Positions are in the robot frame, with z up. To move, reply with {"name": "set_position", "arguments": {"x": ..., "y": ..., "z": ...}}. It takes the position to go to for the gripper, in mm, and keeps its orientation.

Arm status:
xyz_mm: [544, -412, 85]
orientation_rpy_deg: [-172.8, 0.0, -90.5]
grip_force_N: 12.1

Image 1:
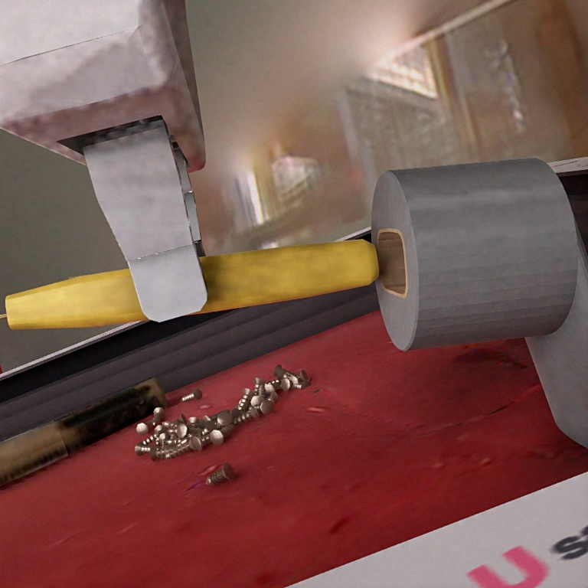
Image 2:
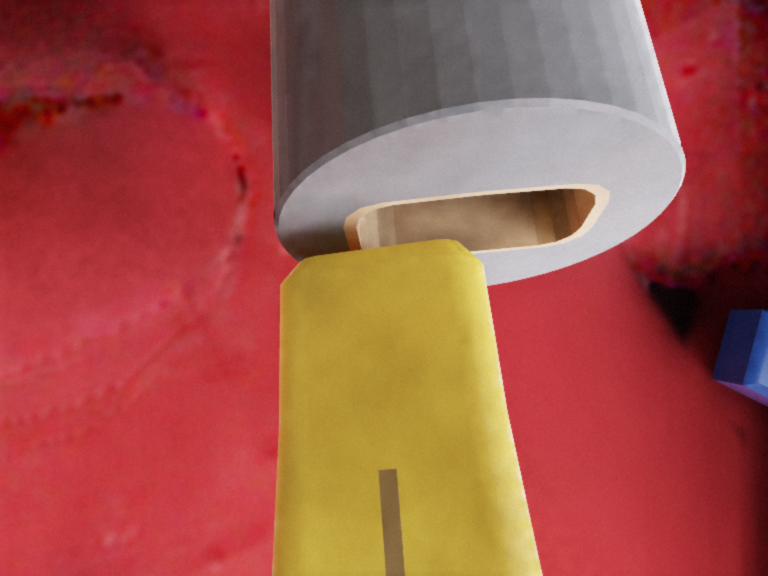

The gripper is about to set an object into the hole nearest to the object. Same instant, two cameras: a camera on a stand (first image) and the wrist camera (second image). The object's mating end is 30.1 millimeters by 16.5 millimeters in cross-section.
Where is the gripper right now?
[544, -412, 85]
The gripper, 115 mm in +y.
{"name": "set_position", "arguments": {"x": 544, "y": -297, "z": 85}}
